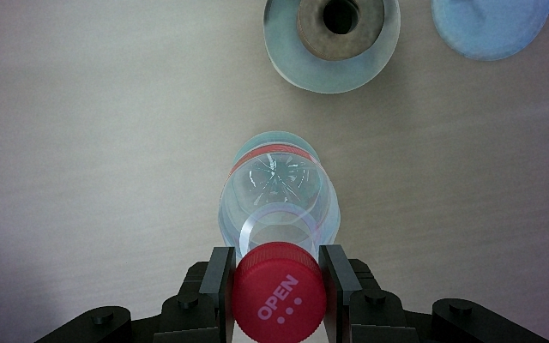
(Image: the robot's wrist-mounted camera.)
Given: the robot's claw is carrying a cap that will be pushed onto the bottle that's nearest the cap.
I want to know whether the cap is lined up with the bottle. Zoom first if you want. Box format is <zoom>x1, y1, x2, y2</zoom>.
<zoom>180, 123, 400, 343</zoom>
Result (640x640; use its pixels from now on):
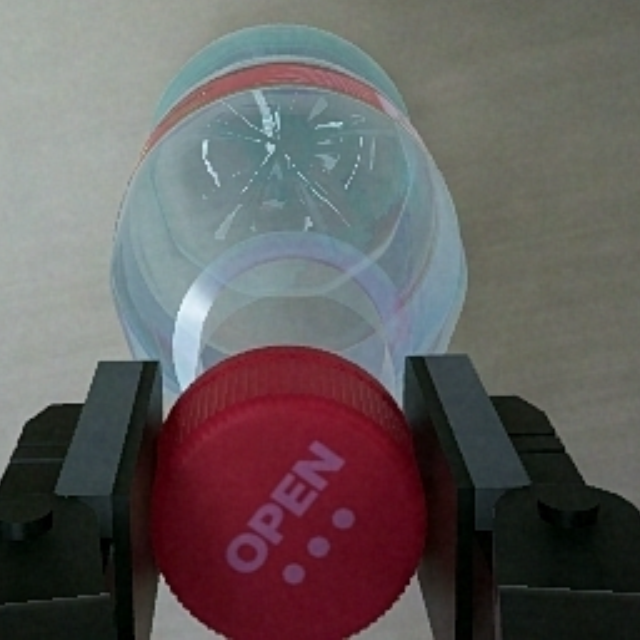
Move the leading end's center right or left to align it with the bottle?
right
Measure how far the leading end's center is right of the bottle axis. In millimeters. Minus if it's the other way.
-2
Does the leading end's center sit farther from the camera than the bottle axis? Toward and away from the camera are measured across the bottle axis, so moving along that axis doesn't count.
yes
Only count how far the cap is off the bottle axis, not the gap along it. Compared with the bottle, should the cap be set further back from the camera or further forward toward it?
Further forward
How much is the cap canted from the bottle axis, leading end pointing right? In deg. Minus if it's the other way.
-1
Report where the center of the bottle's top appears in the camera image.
(292, 348)
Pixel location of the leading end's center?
(285, 468)
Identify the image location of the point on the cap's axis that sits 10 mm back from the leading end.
(287, 508)
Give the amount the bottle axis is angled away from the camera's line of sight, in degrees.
20
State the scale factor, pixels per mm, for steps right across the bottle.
7.5
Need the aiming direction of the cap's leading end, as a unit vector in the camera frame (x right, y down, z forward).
[-0.02, -0.18, 0.98]
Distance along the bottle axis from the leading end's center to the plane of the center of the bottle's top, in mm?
32 mm
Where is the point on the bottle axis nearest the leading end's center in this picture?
(298, 447)
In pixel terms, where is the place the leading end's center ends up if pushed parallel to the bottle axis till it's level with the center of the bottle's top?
(281, 366)
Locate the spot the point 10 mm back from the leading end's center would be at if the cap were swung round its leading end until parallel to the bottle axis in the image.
(286, 509)
